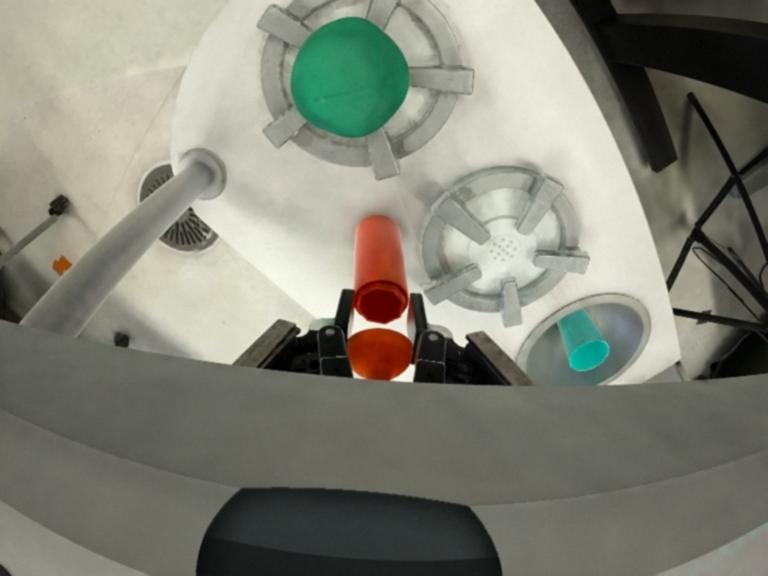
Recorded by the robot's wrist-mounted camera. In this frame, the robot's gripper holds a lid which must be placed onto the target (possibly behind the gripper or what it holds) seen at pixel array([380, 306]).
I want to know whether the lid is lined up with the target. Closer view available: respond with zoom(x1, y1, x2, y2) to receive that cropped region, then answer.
zoom(280, 240, 470, 430)
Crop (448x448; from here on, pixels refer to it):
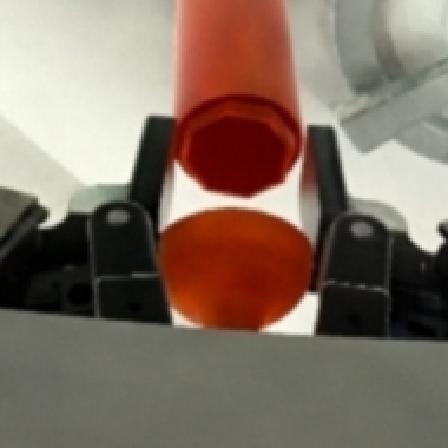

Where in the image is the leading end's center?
[233, 260]

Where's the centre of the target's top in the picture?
[237, 156]

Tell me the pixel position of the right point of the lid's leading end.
[315, 264]

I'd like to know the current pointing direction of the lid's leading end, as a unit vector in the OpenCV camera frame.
[0.03, -0.66, 0.75]

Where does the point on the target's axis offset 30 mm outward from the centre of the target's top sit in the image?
[231, 240]

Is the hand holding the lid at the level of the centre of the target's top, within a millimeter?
no

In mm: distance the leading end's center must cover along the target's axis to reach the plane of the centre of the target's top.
41.9 mm

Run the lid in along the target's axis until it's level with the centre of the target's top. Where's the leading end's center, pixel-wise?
[240, 137]

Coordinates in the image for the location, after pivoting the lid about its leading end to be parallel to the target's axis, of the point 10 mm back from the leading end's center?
[231, 295]

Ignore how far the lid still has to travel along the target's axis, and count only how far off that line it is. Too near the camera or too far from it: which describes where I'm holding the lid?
Too near the camera.

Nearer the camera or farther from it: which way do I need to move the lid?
Farther from it.

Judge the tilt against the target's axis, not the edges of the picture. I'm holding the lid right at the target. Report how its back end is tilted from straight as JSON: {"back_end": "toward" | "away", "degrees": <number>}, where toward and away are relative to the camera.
{"back_end": "away", "degrees": 4.3}

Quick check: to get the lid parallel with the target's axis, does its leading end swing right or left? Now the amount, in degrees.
0.3° right

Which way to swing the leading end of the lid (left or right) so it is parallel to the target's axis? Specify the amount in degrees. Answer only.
0.3° right

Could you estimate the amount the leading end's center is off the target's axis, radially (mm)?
6.3
